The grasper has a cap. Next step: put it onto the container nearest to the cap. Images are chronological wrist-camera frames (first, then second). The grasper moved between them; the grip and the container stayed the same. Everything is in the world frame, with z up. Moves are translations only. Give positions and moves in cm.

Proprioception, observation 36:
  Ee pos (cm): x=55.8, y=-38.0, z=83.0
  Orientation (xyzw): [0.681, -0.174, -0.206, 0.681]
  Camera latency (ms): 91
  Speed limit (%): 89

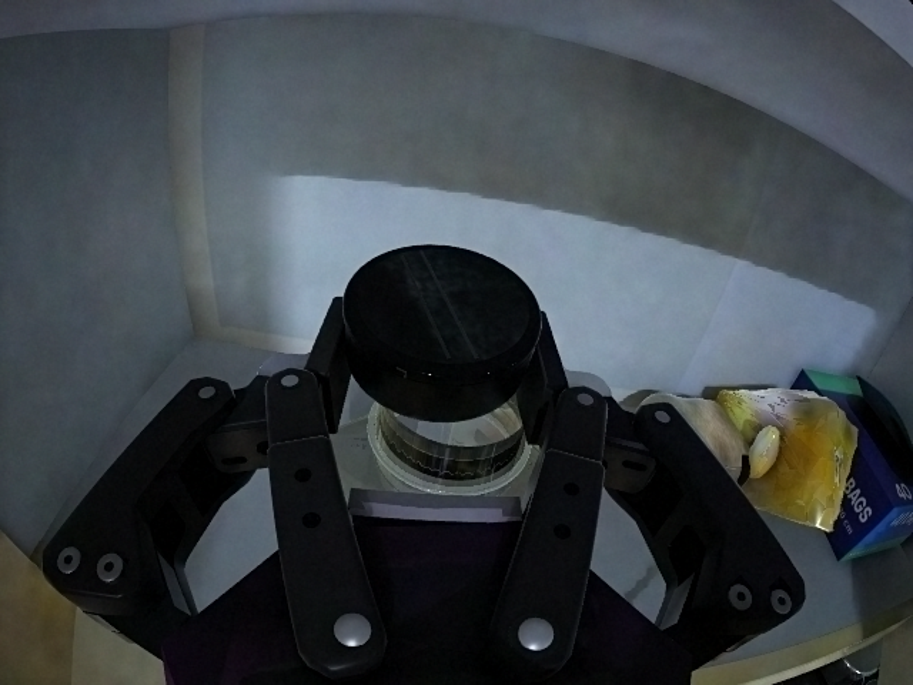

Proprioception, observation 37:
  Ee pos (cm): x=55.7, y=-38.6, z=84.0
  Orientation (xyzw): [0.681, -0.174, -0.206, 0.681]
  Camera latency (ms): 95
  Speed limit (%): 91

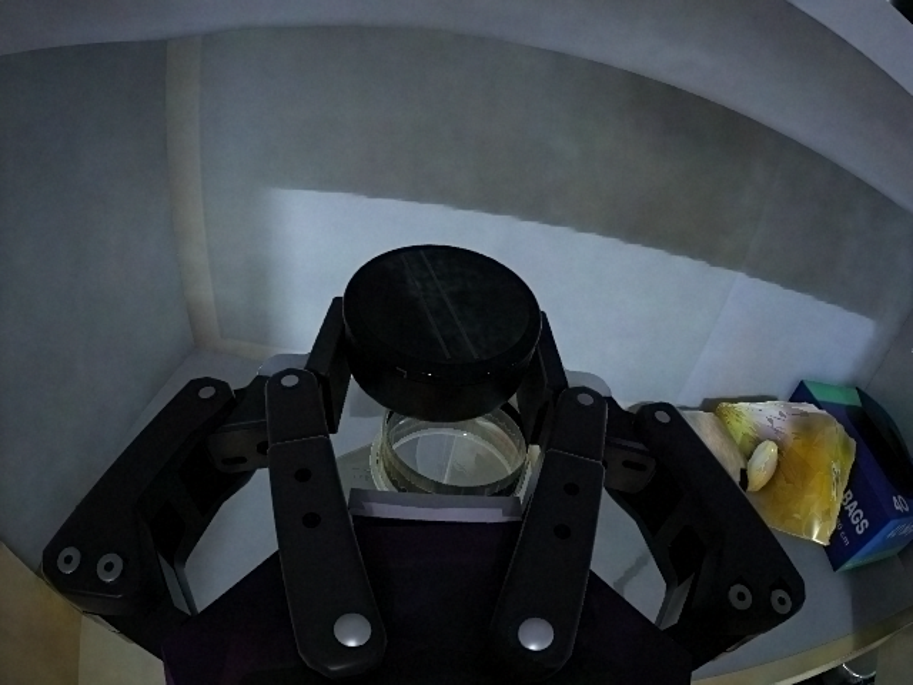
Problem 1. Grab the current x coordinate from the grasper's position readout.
55.7 cm

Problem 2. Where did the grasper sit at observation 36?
x=55.8, y=-38.0, z=83.0

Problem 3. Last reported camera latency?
95 ms
